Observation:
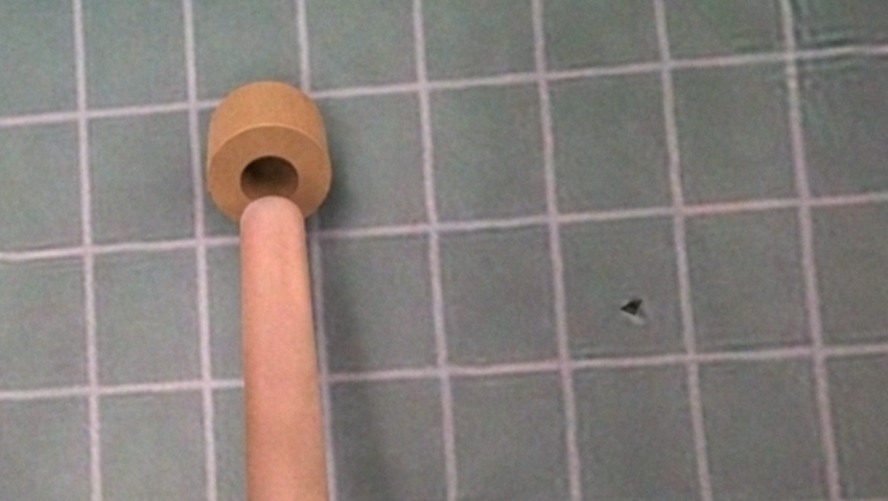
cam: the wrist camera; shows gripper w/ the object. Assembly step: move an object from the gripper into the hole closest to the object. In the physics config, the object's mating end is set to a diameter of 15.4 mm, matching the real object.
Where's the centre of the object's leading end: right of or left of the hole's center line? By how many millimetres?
0.0 mm
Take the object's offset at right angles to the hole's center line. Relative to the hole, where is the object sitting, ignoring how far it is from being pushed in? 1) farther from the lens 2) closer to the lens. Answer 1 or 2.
2
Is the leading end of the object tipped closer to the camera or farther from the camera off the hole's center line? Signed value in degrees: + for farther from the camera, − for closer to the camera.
-6
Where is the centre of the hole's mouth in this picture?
[269, 181]
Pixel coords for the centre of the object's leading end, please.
[271, 211]
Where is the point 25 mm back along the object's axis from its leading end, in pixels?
[276, 294]
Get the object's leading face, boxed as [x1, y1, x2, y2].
[244, 191, 298, 230]
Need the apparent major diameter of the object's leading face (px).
54
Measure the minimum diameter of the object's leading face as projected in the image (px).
39
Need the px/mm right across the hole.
3.6
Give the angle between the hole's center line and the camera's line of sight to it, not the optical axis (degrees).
37
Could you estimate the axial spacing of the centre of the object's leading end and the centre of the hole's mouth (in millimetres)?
19.8
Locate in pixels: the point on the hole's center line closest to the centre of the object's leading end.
[272, 230]
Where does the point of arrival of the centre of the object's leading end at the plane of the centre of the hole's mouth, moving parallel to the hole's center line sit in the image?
[268, 163]
